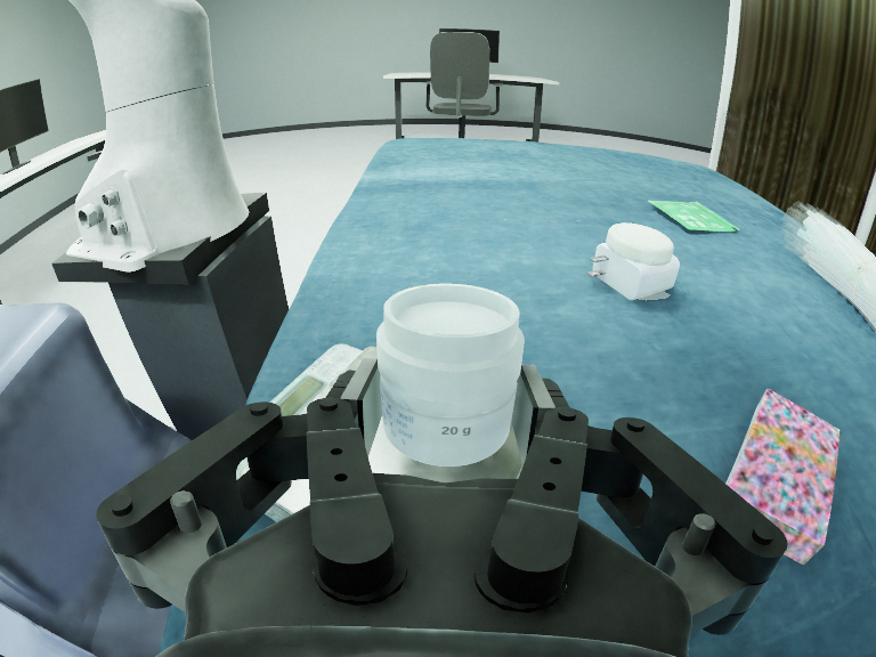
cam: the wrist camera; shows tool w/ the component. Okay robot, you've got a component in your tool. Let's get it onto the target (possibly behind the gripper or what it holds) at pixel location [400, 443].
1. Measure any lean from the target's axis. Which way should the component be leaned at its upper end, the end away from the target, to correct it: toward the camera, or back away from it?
Toward the camera

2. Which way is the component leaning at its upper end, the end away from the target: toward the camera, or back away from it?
Back away from it

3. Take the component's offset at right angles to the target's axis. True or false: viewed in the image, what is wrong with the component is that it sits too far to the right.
True

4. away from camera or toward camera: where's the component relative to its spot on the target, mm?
toward camera, 6.0 mm

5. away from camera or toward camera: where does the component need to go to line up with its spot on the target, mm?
away from camera, 6.0 mm

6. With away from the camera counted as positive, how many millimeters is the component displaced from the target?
-6.0 mm
